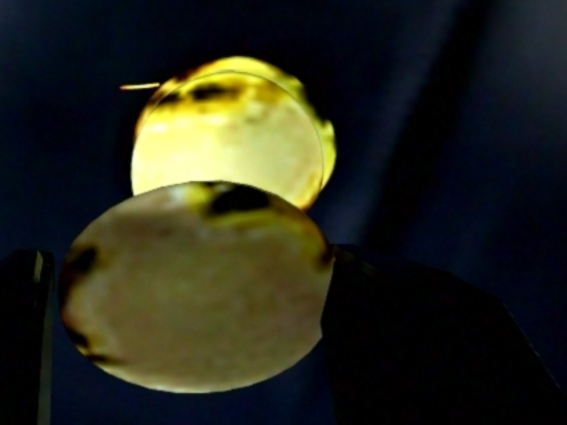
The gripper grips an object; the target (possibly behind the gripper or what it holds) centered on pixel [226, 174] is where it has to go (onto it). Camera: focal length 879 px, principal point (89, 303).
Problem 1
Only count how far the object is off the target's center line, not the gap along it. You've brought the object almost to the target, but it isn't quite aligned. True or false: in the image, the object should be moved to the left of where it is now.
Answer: False
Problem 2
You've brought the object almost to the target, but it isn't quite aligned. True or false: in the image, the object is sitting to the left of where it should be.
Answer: True
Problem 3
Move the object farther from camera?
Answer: Yes
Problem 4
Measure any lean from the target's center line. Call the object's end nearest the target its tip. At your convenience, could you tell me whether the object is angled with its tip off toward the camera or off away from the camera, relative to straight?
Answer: Toward
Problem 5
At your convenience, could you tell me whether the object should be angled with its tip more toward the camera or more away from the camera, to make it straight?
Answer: Away
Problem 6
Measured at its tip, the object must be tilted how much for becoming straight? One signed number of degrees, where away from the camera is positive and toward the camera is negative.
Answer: +12°
